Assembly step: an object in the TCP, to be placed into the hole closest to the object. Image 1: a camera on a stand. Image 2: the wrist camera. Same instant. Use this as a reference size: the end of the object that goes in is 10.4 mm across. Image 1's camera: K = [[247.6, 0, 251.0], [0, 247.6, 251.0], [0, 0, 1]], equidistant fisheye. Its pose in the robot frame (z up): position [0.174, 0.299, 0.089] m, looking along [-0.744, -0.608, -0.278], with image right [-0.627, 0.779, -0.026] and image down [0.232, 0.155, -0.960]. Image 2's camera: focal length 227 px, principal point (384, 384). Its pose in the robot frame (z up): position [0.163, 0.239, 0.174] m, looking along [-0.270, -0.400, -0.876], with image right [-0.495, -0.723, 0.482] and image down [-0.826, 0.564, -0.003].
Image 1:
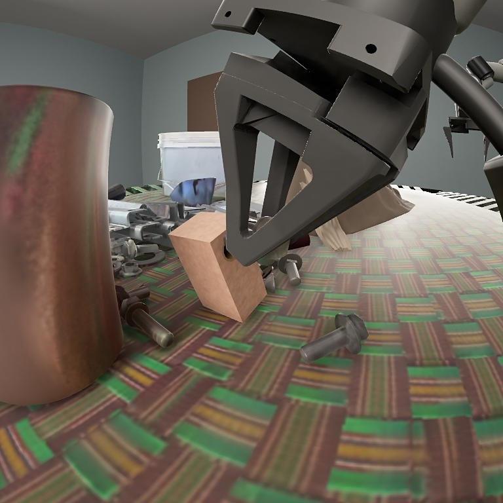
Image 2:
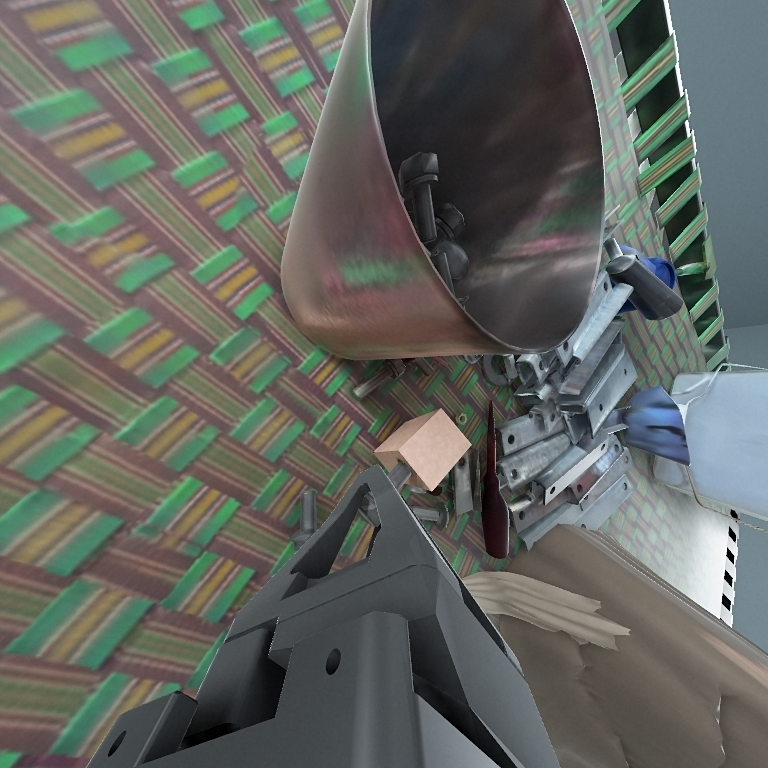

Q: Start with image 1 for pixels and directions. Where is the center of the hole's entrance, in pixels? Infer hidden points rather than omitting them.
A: (231, 248)
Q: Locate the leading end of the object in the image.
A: (228, 239)
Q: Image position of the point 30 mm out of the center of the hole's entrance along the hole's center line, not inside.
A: (273, 257)
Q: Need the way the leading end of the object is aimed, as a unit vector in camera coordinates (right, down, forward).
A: [-0.78, -0.06, 0.63]
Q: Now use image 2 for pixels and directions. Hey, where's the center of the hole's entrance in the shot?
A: (404, 466)
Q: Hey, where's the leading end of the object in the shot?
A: (405, 467)
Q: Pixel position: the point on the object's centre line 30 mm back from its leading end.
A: (372, 507)
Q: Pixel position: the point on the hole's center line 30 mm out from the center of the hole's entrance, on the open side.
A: (370, 501)
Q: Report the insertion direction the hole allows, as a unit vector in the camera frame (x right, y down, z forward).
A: [0.72, -0.56, 0.40]
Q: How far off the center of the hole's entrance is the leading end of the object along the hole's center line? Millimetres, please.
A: 1.5 mm
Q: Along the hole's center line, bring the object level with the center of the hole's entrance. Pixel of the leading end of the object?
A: (407, 465)
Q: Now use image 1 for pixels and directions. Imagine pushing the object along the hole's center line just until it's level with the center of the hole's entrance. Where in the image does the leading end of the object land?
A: (226, 239)
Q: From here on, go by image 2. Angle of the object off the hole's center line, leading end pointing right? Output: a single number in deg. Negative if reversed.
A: -3
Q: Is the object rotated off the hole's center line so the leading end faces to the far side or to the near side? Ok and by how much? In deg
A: Far side, 4°
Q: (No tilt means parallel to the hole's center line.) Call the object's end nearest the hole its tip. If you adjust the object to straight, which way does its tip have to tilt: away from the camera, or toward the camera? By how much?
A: Toward the camera, 4 degrees
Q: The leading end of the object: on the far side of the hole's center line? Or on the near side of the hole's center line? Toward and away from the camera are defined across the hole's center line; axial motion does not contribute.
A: Near side
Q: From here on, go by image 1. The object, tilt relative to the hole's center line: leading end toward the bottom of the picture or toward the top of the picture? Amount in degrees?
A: Down, 5°
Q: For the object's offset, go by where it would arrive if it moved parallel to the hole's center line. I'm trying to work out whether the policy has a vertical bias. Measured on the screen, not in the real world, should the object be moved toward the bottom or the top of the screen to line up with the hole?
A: Bottom
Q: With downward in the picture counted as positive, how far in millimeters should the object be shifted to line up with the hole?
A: +5.0 mm
